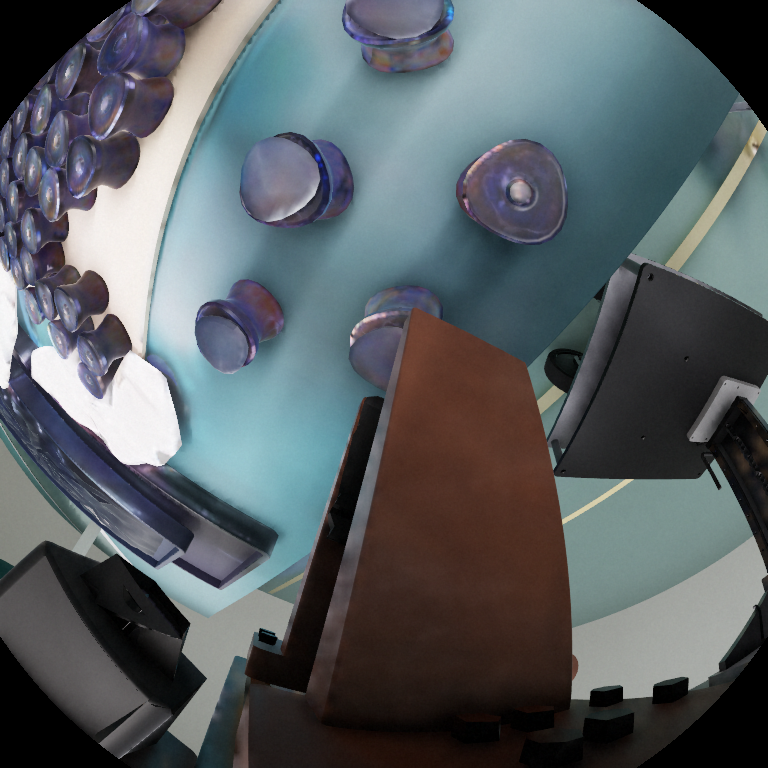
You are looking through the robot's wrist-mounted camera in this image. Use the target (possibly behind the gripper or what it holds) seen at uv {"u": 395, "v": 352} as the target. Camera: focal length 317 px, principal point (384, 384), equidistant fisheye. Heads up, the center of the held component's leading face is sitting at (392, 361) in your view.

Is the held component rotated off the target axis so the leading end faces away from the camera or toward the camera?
Toward
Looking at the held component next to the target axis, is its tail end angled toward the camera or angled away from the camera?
Away
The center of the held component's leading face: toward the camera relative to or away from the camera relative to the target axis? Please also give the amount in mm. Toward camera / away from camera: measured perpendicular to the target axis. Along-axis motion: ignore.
Toward, 0.7 mm
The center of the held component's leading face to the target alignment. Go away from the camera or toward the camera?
Away
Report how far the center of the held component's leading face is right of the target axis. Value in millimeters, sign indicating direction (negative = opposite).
-0.2
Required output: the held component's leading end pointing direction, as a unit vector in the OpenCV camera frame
[0.26, -0.66, 0.71]
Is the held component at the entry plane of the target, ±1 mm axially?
No
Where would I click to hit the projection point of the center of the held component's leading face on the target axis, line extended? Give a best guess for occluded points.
(392, 363)
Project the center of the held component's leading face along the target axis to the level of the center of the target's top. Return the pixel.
(395, 349)
